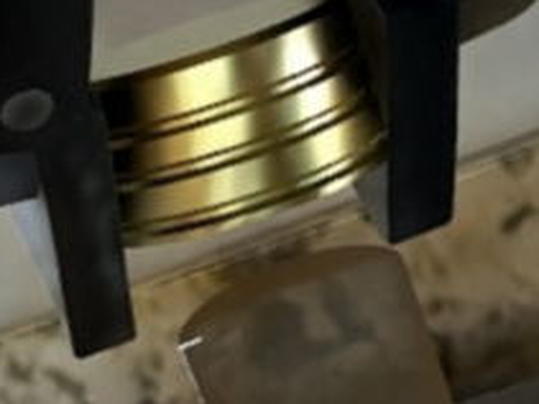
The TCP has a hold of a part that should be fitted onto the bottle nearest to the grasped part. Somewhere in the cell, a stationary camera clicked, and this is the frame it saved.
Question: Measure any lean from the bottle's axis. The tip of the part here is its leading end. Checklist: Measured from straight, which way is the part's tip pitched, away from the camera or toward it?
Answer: The tip is pitched 7° toward the camera.
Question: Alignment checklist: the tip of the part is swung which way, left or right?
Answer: left
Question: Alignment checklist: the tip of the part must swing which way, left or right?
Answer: right
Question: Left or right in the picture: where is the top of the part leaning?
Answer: Right
